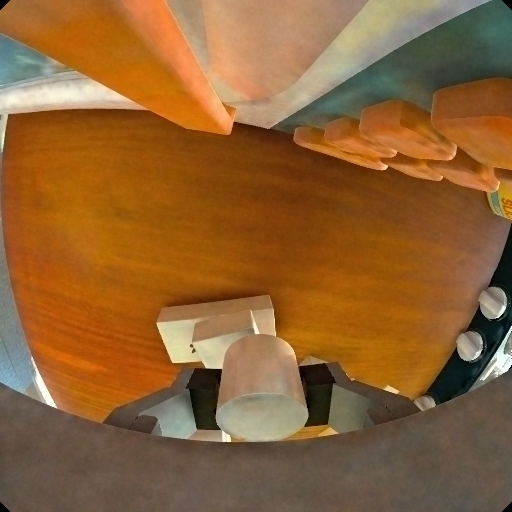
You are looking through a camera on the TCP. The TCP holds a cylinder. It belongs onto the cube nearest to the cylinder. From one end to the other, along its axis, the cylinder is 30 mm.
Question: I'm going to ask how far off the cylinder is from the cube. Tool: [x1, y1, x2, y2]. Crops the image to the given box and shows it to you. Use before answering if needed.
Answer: [130, 230, 350, 450]
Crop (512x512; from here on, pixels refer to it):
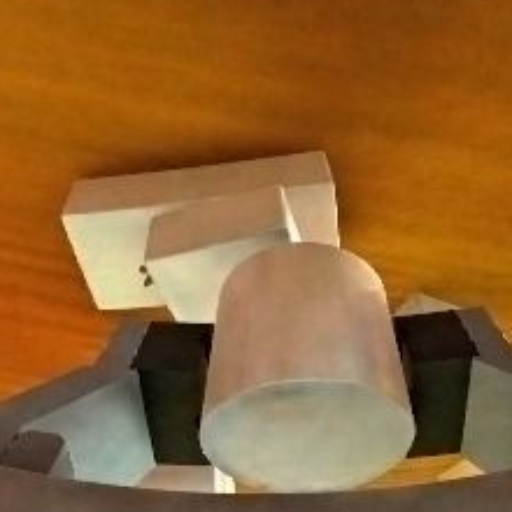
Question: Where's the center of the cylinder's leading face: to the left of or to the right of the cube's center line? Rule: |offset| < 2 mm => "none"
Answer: right
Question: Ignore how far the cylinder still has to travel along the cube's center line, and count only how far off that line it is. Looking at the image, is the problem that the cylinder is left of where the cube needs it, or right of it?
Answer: It's right of it.
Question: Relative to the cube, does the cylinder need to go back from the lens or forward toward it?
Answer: Back from the lens, 10.4 mm.
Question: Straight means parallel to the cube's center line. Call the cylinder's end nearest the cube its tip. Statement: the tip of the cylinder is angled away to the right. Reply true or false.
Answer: true
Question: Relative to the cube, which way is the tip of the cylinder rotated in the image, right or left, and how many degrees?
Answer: Right, 5 degrees
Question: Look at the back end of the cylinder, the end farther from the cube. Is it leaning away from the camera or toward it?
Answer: Toward it
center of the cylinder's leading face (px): x=302, y=307
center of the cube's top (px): x=237, y=297
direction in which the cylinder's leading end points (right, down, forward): [-0.01, -0.29, 0.96]
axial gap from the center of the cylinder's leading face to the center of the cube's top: 14.4 mm
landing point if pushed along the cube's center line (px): x=293, y=254
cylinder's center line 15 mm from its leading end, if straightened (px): x=313, y=373
